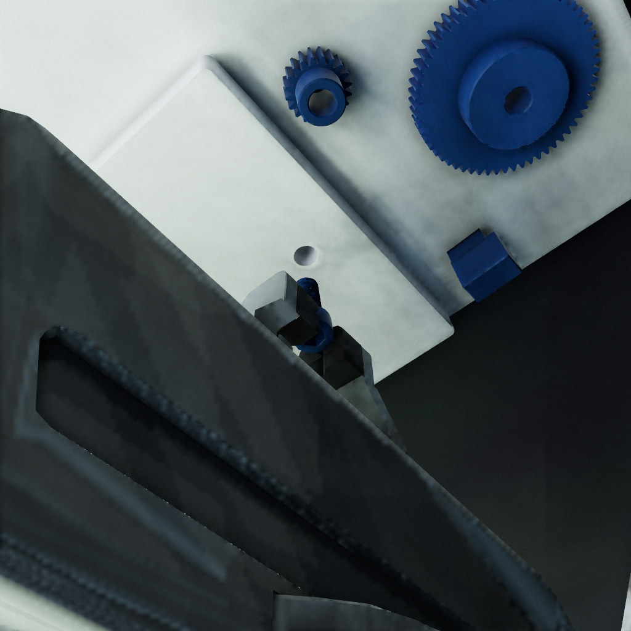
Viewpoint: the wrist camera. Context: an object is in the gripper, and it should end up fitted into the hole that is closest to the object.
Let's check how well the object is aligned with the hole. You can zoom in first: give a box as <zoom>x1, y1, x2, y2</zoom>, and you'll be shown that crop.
<zoom>230, 170, 370, 310</zoom>
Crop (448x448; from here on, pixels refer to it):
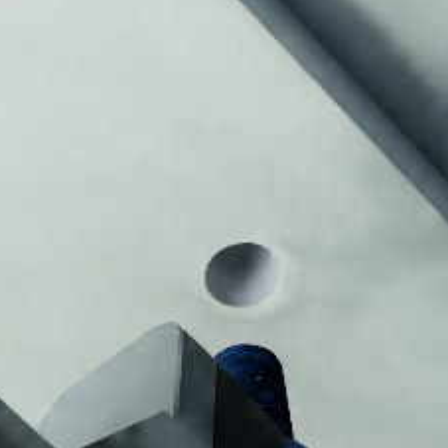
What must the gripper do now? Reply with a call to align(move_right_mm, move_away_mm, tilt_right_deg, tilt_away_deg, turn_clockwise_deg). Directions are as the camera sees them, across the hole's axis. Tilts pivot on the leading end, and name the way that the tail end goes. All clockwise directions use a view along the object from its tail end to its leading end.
align(1.8, 8.5, 1, 5, 0)
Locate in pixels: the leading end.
(244, 373)
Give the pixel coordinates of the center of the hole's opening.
(243, 276)
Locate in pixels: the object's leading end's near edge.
(238, 340)
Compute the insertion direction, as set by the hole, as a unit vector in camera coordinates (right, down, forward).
[-0.11, -0.63, 0.77]
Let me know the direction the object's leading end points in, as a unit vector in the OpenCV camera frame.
[-0.08, -0.57, 0.82]
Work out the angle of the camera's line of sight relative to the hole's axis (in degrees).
34°
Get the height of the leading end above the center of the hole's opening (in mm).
30.0 mm
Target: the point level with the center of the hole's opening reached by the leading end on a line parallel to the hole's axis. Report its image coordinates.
(218, 218)
